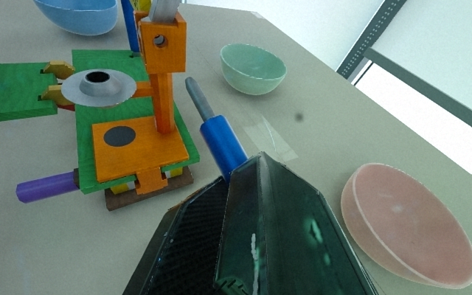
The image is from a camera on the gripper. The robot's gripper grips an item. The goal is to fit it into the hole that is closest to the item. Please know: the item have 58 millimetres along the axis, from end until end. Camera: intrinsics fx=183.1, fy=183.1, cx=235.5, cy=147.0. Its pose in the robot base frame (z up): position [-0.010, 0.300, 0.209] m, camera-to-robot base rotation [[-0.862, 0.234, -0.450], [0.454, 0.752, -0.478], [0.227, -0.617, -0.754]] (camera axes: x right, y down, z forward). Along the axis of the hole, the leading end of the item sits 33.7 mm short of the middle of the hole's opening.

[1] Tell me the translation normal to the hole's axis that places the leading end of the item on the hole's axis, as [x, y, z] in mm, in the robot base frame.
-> [4.0, 0.0, 0.2]

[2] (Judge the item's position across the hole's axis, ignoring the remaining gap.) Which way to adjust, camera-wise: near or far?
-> Near.

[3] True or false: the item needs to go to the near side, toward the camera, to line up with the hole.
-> True

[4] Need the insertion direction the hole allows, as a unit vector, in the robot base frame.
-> [0.00, -1.00, 0.02]

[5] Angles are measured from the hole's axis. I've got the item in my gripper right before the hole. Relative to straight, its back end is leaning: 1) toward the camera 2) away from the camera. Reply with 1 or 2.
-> 2

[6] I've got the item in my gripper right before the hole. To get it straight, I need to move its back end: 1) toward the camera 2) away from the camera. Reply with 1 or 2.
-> 1

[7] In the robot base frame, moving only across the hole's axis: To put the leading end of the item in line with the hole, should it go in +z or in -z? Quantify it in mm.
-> 0.2 mm +z

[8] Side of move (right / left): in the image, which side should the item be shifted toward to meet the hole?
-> Left

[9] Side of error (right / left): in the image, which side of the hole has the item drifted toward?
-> Right

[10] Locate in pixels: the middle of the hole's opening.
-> [160, 42]

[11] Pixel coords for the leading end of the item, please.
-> [188, 79]

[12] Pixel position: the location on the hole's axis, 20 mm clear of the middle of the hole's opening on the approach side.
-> [171, 62]

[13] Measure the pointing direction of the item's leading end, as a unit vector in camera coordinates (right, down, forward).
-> [-0.47, -0.86, 0.20]

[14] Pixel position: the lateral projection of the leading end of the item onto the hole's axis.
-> [179, 79]

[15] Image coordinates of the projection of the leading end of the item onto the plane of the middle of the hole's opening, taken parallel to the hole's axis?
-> [168, 42]
